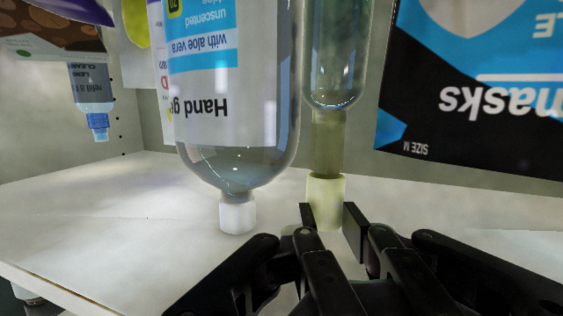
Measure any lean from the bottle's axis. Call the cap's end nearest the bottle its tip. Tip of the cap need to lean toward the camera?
Yes
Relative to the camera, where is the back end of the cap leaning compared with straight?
Toward the camera
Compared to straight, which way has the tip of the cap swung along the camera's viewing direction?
Away from the camera
